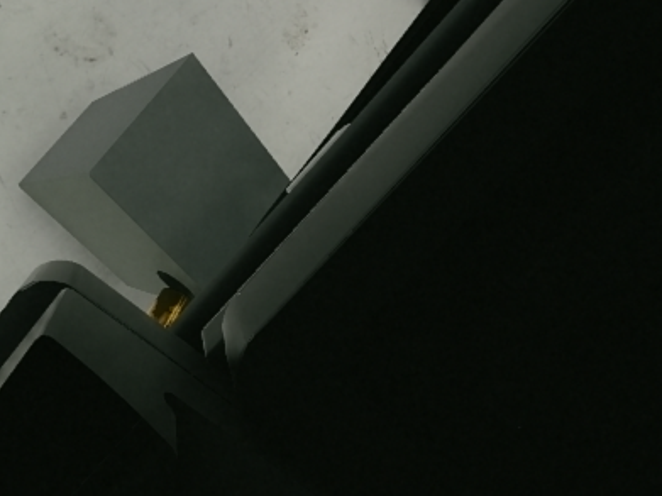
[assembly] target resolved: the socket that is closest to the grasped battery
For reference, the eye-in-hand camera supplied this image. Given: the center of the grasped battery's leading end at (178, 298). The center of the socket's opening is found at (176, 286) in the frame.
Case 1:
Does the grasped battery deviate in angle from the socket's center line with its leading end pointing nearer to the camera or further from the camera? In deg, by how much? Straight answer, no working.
Further, 14°

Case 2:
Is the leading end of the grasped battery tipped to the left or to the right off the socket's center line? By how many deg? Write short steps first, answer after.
Leading end at (178, 298)
10 mm back along its center line: (160, 329)
If it were straight, that would be at (156, 328)
The difference has a component of 3.7 px to the right
At about 3.9 px/mm, that's 3.7 / 3.9 = 0.9 mm
Its back end leans asin(0.9 / 10) = 5° that way, so its leading end points to the left
So: Left, 5°
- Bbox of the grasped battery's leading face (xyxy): [161, 286, 196, 310]
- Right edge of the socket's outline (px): (195, 300)
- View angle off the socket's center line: 77°
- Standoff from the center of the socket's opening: 2.7 mm
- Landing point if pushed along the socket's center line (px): (185, 290)
